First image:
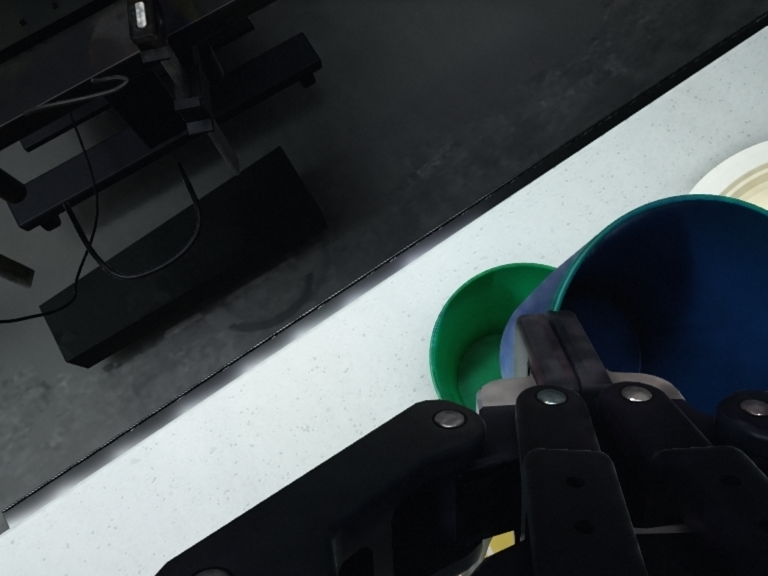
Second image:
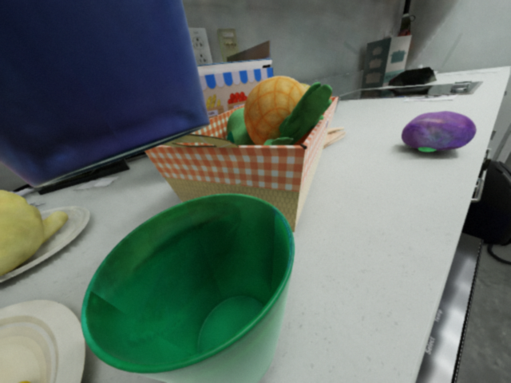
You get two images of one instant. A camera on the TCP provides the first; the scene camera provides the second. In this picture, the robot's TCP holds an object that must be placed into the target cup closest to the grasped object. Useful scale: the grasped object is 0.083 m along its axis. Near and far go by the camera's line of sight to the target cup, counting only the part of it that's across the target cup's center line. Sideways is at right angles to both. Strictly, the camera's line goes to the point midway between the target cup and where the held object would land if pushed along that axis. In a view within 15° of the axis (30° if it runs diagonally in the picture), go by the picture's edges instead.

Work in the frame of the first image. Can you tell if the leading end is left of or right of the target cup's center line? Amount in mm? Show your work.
Leading end at [571, 357], target cup at [527, 357]
Gap along the axis ≈ 39.3 mm
Pushed straight in, it lands at [550, 372]
Its miss has a component of 21.8 px right
Scale that way ≈ 2.53 px/mm
Offset = 21.8 / 2.53 = 8.6 mm
Answer: Right, 8.6 mm

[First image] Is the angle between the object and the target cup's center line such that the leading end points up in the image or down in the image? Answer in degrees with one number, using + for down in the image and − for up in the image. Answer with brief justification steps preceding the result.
Leading end at [571, 357]
50 mm back along its center line: [641, 360]
If it were straight, that would be at [609, 331]
The difference has a component of 27.9 px down in the image
At about 3.61 px/mm, that's 27.9 / 3.61 = 7.7 mm
Its tail end leans asin(7.7 / 50) = 9° that way, so its leading end points up in the image
Answer: -9

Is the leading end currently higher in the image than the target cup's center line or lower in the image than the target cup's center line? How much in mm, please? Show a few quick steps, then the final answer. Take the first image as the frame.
Leading end at [571, 357], target cup at [527, 357]
Gap along the axis ≈ 39.3 mm
Pushed straight in, it lands at [550, 372]
Its miss has a component of 15.3 px down in the image
Scale that way ≈ 2.51 px/mm
Offset = 15.3 / 2.51 = 6.1 mm
Answer: Lower, 6.1 mm

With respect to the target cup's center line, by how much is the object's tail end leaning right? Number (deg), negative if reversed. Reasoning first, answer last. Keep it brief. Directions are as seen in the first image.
Leading end at [571, 357]
50 mm back along its center line: [641, 360]
If it were straight, that would be at [609, 331]
The difference has a component of 31.8 px right
At about 3.68 px/mm, that's 31.8 / 3.68 = 8.6 mm
Its tail end leans asin(8.6 / 50) = 10° that way, so its leading end points left
Answer: 10
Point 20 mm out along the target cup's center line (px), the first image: [536, 349]
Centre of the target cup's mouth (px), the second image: [197, 243]
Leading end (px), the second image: [138, 151]
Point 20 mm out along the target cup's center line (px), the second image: [180, 204]
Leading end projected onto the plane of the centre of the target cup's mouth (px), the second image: [179, 237]
